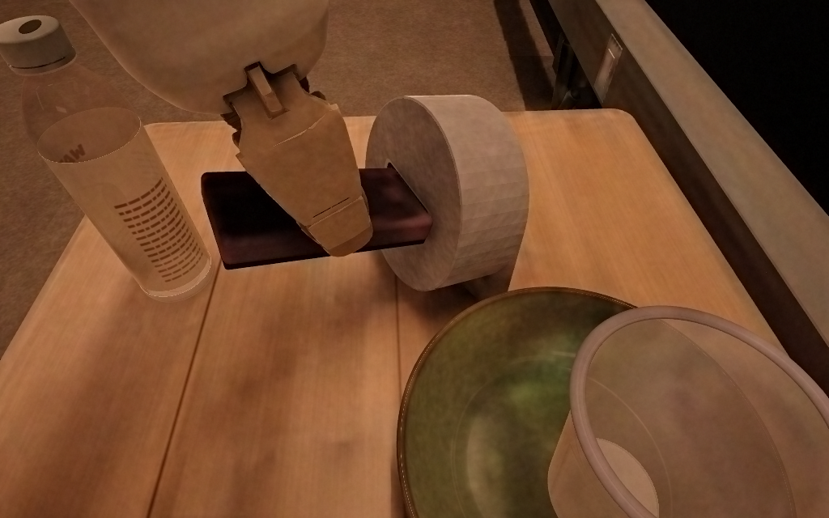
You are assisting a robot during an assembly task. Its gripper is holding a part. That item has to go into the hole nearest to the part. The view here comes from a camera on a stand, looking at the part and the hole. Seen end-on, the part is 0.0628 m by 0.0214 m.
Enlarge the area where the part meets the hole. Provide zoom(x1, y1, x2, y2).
zoom(100, 0, 480, 380)
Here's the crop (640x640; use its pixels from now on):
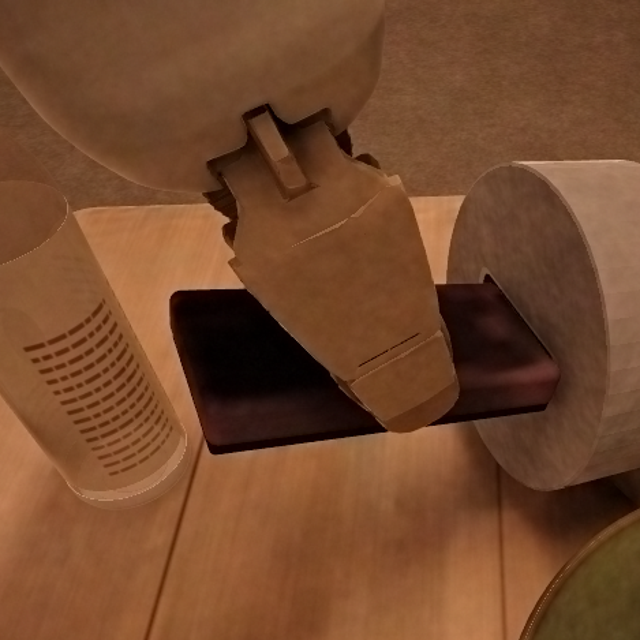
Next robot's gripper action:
Tilt the part's rear end 3.7 deg toward the bottom of the picture and 3.5 deg away from the viewer, pivoting on its leading end. Move the part 4.9 mm toward the top of the picture and 9.3 mm away from the viewer. Then push it straight in.
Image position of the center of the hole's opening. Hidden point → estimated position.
(513, 333)
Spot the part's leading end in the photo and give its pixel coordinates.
(521, 344)
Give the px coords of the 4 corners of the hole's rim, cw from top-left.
(485, 269), (555, 360), (542, 402), (477, 311)
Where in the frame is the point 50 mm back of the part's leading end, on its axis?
(410, 352)
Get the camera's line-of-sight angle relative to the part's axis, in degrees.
57.6 deg
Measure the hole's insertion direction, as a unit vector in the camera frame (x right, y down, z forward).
[0.86, -0.19, 0.47]
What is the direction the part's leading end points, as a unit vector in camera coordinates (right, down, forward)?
[0.84, -0.13, 0.53]
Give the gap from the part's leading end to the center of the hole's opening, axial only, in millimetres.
1.7 mm
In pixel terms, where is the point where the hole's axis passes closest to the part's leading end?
(509, 334)
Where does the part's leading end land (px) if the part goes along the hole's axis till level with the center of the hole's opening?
(525, 343)
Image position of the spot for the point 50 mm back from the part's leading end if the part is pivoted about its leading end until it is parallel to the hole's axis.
(408, 361)
